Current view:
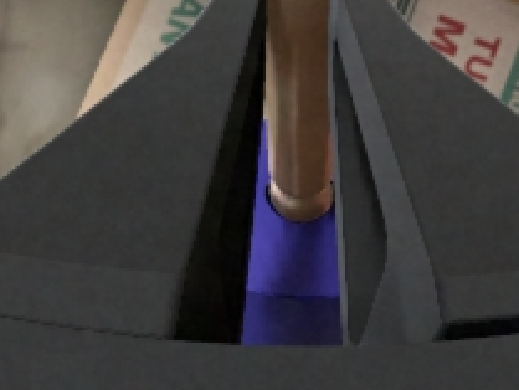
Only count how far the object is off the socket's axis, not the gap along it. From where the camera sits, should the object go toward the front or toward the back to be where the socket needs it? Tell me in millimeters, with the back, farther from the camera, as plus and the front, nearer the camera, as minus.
+3 mm

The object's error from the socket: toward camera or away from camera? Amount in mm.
Toward camera, 3 mm.

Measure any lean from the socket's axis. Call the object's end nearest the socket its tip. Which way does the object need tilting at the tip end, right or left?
Left

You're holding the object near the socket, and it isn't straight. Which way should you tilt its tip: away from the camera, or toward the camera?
toward

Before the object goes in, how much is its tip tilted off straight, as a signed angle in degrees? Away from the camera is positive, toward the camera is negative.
+6°

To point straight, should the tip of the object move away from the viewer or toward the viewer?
toward
